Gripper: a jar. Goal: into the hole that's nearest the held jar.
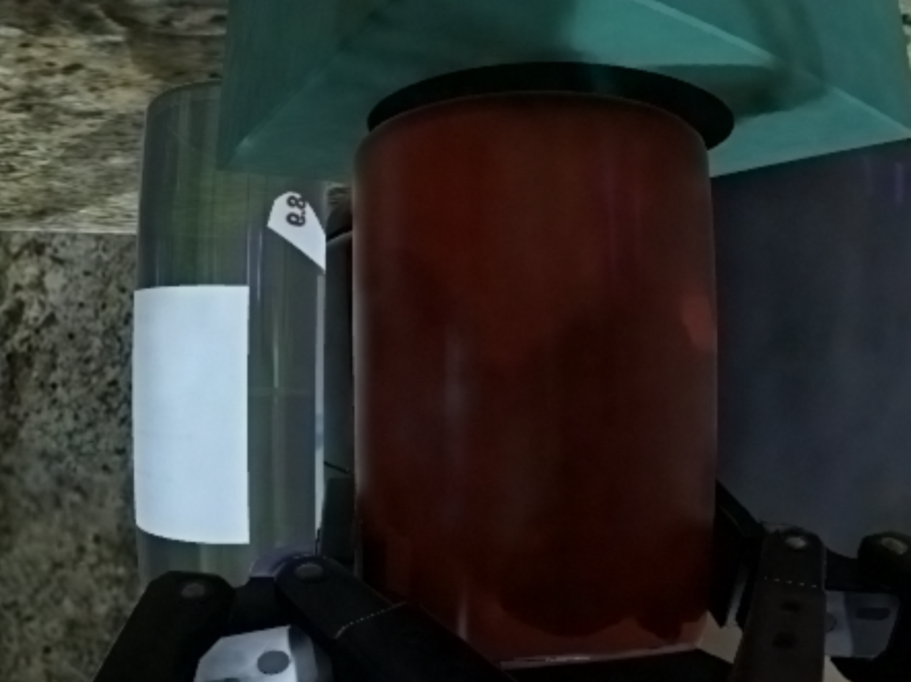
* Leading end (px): (529, 143)
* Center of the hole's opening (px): (551, 130)
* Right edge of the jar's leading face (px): (694, 142)
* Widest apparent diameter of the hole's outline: 366 px
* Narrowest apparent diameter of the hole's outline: 112 px
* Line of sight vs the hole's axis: 73°
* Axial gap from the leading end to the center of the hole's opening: 1.5 mm
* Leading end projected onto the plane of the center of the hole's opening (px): (529, 136)
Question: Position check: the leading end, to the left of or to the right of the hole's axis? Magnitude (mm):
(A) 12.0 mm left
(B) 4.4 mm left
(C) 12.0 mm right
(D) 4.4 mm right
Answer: B
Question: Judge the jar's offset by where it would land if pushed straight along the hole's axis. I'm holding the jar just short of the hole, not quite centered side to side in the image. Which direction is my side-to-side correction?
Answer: Rightward.
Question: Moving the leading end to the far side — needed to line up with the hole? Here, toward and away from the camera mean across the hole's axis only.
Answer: No
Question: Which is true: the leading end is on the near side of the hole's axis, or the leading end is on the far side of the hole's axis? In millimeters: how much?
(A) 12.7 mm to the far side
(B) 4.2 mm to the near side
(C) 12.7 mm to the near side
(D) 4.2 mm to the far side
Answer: D
